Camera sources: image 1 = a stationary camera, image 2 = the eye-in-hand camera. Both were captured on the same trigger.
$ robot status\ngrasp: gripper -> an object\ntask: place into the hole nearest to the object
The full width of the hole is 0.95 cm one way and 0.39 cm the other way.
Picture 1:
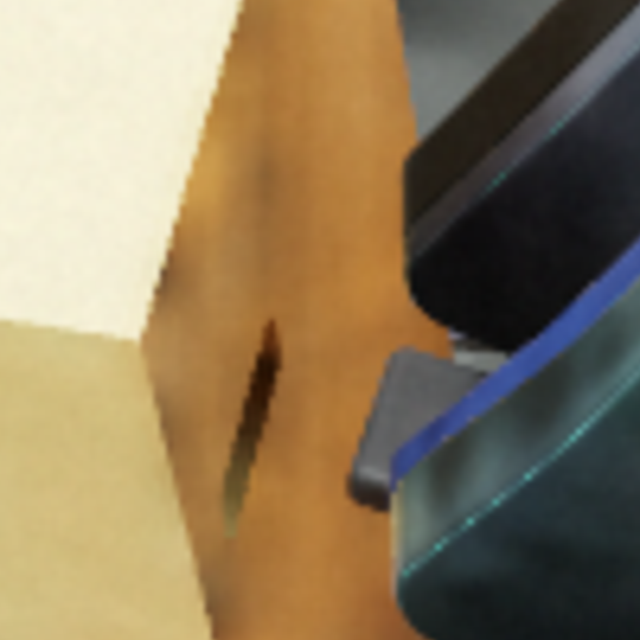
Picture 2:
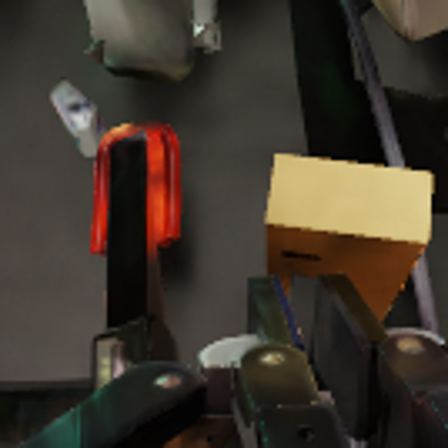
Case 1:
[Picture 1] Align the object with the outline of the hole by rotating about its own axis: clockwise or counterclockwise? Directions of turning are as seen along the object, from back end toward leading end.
Counterclockwise
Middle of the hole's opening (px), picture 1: (251, 426)
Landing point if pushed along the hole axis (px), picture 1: (268, 403)
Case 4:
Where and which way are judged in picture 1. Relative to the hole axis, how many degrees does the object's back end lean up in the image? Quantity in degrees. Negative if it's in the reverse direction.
-9
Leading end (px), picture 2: (308, 276)
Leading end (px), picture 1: (366, 419)
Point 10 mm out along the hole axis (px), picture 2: (295, 295)
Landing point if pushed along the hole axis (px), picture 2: (310, 259)
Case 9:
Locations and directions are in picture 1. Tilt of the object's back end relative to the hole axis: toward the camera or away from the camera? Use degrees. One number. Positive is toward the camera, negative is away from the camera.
-10
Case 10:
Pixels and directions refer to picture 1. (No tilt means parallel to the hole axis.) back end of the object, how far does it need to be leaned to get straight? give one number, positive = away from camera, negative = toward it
-10°
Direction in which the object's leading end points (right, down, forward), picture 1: [-0.94, -0.27, 0.23]
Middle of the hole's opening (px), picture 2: (301, 256)
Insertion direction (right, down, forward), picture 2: [0.19, -0.89, 0.41]
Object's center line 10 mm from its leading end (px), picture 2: (300, 317)
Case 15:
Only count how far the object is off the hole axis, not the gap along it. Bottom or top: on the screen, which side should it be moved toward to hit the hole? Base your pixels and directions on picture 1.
bottom
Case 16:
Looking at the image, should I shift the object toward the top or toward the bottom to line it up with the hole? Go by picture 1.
Shift it toward the bottom of the image.
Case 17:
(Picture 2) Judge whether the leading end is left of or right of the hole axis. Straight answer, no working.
Right
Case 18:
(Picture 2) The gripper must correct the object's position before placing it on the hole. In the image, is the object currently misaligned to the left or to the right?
To the right
